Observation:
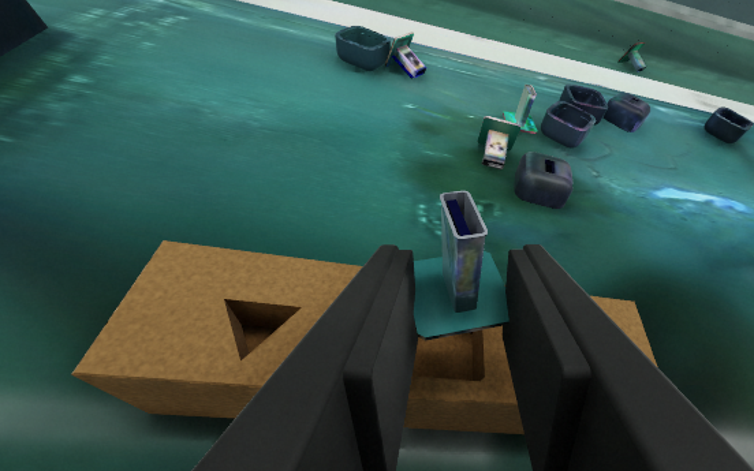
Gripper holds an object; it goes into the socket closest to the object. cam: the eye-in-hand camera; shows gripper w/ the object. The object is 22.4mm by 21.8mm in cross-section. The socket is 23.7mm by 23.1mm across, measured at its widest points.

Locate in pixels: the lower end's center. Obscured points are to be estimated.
(457, 296)
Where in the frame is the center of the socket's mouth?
(444, 339)
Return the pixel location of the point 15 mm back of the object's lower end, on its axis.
(459, 247)
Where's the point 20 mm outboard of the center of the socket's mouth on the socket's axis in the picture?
(458, 300)
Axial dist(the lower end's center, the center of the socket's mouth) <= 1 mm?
no
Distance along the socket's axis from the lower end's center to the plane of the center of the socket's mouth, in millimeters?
22 mm
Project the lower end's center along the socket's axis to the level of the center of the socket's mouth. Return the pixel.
(442, 340)
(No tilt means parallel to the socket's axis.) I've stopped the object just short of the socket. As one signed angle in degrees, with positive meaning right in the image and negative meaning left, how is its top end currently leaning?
-11°
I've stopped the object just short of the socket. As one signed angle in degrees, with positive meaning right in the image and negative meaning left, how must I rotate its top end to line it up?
11°
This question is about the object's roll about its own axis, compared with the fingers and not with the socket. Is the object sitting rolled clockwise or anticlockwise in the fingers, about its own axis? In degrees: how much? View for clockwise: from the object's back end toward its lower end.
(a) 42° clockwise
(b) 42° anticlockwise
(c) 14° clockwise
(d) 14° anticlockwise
d
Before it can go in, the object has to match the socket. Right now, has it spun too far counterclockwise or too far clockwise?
counterclockwise
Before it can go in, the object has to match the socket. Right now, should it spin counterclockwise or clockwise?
clockwise
